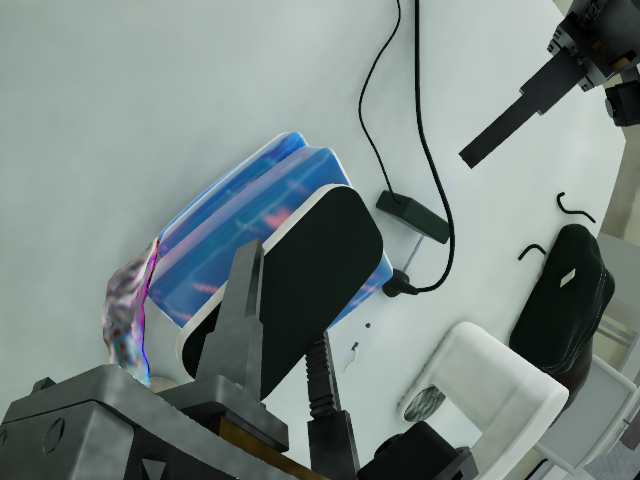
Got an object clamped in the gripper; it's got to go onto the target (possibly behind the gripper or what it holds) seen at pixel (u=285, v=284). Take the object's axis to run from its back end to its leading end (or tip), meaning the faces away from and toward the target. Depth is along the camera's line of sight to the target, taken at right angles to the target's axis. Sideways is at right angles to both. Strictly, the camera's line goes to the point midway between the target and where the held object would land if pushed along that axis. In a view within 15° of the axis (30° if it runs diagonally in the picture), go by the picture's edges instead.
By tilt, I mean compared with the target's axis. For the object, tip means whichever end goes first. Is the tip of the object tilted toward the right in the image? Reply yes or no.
no
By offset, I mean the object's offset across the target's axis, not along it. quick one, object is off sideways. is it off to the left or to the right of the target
to the left
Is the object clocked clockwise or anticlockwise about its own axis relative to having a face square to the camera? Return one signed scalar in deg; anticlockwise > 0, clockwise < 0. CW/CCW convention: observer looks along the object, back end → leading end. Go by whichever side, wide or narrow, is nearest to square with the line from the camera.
-16
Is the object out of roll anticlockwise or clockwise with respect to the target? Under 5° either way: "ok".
ok
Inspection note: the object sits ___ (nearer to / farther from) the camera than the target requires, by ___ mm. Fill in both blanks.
Nearer to, 7 mm
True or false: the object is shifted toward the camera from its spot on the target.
True
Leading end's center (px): (284, 291)
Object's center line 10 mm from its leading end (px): (294, 297)
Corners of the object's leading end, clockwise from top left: (333, 172), (376, 245), (239, 404), (160, 349)
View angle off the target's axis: 28°
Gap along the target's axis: 20 mm
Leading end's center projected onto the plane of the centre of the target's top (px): (276, 276)
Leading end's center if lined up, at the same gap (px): (294, 299)
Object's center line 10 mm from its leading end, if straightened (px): (288, 300)
